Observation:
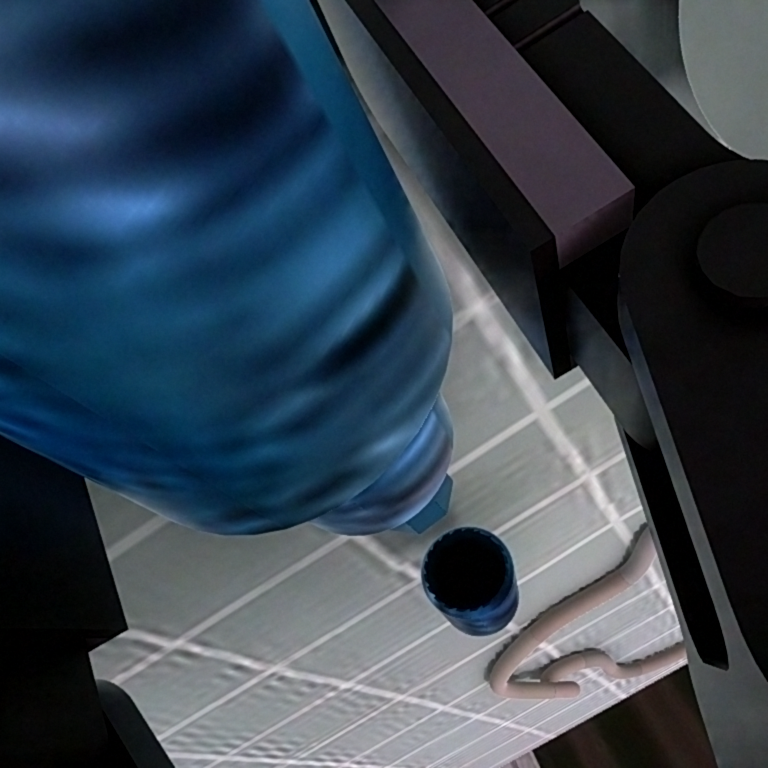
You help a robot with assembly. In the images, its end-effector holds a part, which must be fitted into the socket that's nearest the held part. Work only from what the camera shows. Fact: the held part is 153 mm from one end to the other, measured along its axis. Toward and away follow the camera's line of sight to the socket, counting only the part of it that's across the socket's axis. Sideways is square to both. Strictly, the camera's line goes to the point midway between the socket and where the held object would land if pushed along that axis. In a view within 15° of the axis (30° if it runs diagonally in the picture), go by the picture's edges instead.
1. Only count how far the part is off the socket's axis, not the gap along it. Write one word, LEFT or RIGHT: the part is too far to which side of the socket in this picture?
LEFT
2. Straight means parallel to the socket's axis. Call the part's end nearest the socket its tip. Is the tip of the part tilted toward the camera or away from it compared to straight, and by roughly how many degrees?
Away from the camera, 4.2°
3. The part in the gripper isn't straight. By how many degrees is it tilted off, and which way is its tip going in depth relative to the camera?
4.2°, tip away from the camera
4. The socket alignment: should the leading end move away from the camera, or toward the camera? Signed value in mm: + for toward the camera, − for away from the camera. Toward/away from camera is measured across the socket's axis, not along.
4
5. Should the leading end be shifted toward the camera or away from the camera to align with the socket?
Toward
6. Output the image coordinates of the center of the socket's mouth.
x=465, y=569
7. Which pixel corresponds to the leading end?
x=412, y=492
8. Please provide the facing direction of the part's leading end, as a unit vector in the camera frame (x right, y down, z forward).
[0.33, 0.44, 0.84]
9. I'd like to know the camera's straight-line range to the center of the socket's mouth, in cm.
14.8 cm
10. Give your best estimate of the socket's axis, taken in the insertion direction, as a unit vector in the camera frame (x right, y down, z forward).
[0.26, 0.55, 0.80]
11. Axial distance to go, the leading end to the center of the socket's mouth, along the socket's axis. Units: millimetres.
31 mm
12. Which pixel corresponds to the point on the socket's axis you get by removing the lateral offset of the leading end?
x=433, y=506
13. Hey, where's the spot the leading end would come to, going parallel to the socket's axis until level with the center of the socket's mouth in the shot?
x=447, y=556
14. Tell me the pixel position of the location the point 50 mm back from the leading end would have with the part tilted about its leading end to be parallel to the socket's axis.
x=310, y=307
